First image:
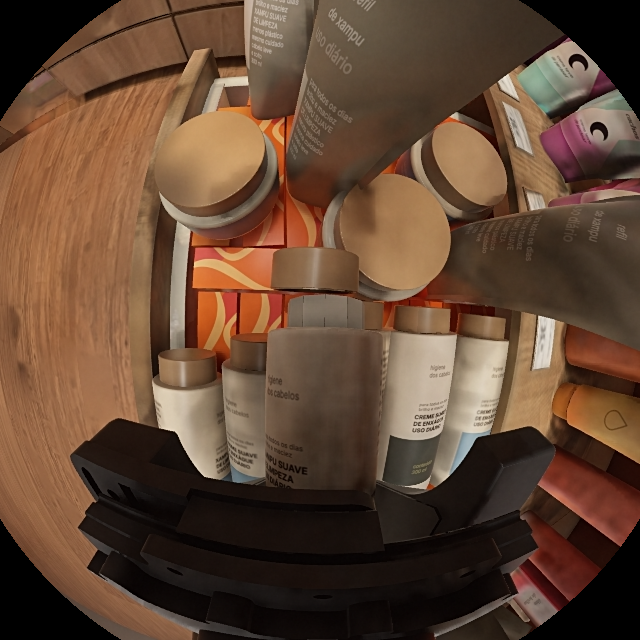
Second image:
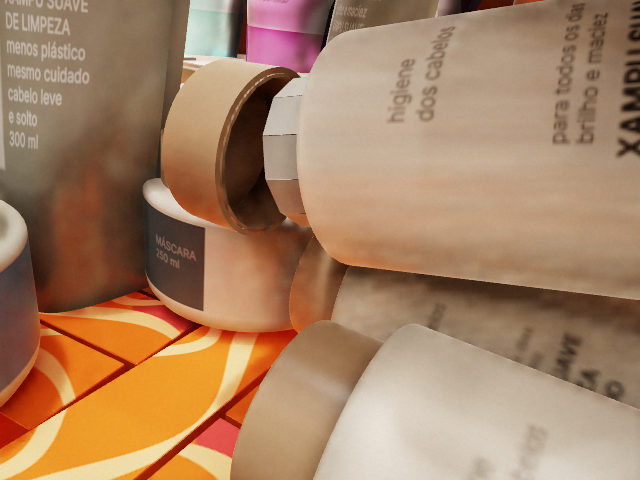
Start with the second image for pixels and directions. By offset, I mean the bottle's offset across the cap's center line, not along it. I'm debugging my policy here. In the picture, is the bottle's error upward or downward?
Upward
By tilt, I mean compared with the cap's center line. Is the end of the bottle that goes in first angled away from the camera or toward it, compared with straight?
away
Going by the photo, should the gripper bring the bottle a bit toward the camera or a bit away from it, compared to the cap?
A bit toward the camera, 5.7 mm.
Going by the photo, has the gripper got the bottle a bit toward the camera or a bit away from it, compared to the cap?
A bit away from the camera, 5.7 mm.
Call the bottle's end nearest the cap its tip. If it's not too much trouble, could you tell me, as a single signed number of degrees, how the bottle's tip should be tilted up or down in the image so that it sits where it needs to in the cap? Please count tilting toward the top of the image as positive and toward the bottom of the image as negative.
+12°
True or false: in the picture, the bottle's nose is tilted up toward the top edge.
False
